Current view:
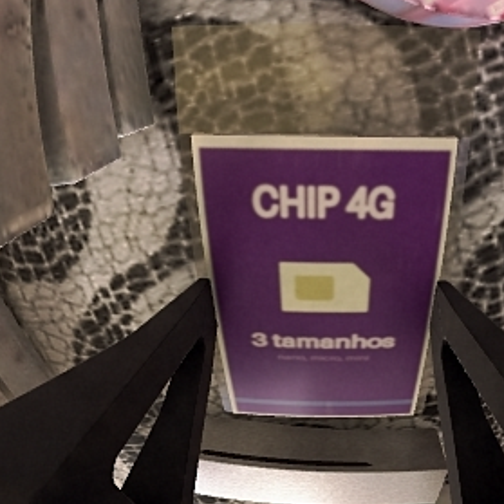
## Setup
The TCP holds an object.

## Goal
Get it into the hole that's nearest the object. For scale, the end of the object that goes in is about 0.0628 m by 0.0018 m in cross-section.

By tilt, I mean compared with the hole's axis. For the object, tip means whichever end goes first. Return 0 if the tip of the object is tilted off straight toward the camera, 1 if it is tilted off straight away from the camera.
1
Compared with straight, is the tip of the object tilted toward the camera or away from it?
The tip is tilted 8° away from the camera.
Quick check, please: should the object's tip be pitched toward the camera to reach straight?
Yes
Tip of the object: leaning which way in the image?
Right
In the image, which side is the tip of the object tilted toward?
Right
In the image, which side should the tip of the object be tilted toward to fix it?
Left
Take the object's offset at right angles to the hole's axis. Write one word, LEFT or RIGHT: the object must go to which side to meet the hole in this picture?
LEFT
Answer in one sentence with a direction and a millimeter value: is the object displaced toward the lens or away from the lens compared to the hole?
It is displaced 3.4 mm toward the lens.
